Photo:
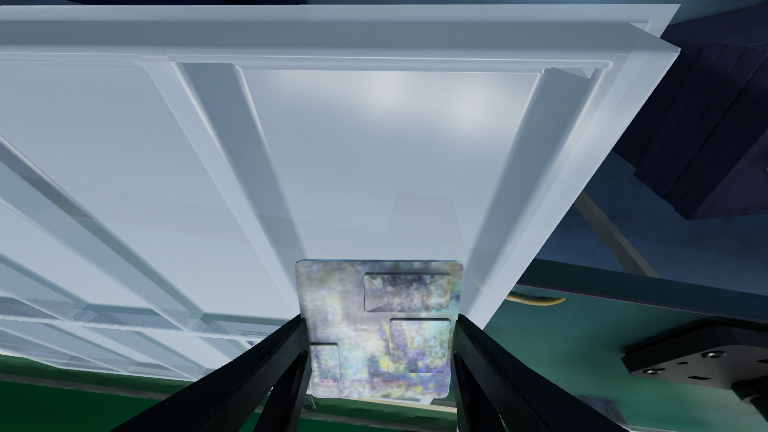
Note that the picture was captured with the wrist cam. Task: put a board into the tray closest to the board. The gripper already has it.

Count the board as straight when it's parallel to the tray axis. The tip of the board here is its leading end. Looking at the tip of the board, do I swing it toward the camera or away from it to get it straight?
Toward
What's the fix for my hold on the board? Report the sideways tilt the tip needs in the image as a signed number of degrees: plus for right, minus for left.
3°
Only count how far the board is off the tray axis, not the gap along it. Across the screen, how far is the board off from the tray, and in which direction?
0.8 mm to the right
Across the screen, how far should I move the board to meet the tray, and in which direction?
0.8 mm to the left
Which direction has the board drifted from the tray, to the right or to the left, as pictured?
It has drifted to the right.
